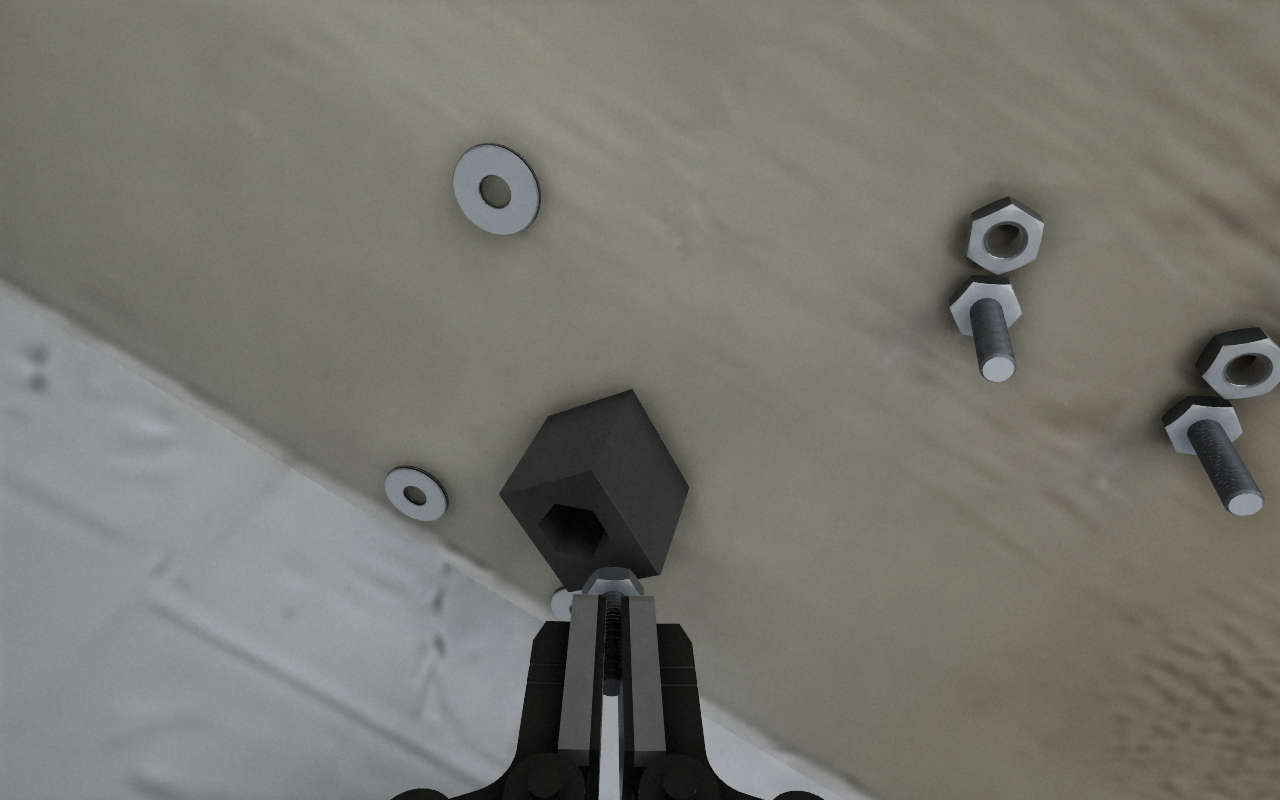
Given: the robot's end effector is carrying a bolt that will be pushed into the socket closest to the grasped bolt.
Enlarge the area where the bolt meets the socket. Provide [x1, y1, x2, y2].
[420, 440, 750, 770]
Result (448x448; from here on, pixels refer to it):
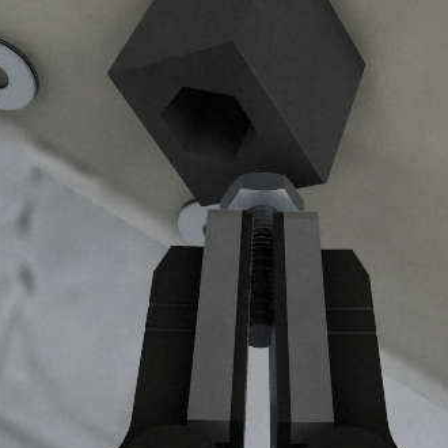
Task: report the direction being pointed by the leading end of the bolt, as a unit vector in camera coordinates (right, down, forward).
[-0.02, -0.51, 0.86]
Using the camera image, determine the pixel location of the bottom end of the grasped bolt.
[262, 199]
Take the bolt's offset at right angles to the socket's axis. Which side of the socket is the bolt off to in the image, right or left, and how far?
Right, 13 mm
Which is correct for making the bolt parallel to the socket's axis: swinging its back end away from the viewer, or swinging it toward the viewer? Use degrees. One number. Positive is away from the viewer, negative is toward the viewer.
9
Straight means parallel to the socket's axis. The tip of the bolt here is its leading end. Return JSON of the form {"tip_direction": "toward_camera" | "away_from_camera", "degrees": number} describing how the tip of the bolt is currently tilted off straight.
{"tip_direction": "away_from_camera", "degrees": 9}
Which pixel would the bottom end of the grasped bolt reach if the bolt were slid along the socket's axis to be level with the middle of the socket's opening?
[278, 156]
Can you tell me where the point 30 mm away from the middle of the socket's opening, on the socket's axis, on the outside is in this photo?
[141, 264]
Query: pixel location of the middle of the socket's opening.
[209, 124]
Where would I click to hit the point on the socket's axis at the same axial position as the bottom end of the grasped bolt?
[189, 165]
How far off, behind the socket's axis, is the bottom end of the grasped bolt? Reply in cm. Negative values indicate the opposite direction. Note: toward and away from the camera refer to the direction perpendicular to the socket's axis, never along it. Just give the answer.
0.0
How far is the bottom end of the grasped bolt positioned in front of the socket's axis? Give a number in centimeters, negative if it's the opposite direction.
0.0
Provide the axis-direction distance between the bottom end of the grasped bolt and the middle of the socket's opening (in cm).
1.0 cm
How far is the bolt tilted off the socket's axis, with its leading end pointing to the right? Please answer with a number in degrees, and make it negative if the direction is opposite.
-14
